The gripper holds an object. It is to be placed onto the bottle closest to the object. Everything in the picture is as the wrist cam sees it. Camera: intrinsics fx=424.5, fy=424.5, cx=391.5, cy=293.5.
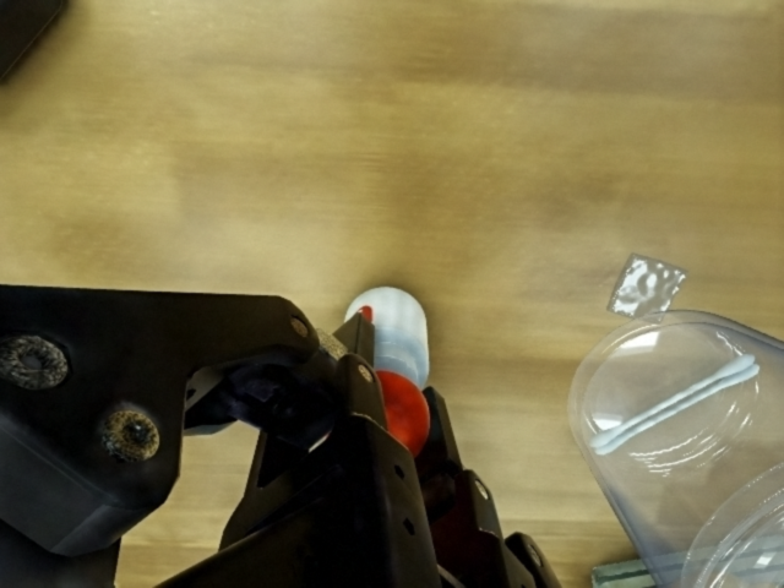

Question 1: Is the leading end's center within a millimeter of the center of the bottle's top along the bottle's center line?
no

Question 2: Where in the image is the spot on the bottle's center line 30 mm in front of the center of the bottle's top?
(381, 451)

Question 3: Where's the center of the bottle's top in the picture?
(383, 387)

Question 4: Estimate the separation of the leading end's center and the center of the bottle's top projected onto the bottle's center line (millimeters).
12.5 mm

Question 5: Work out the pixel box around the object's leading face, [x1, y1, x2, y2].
[324, 369, 428, 458]

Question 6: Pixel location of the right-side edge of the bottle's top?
(418, 388)

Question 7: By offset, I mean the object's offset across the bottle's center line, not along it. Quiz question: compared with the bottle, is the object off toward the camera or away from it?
Away from it

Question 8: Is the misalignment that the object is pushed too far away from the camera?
Yes

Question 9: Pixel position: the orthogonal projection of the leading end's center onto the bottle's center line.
(382, 410)

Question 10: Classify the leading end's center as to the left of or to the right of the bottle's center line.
left

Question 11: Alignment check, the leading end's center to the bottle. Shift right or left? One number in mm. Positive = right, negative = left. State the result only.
1.6

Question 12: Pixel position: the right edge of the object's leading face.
(428, 416)

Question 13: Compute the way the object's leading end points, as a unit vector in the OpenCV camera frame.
[-0.02, -0.32, 0.95]

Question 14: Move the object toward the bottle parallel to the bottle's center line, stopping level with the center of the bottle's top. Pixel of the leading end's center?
(378, 391)

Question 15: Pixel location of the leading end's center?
(376, 415)
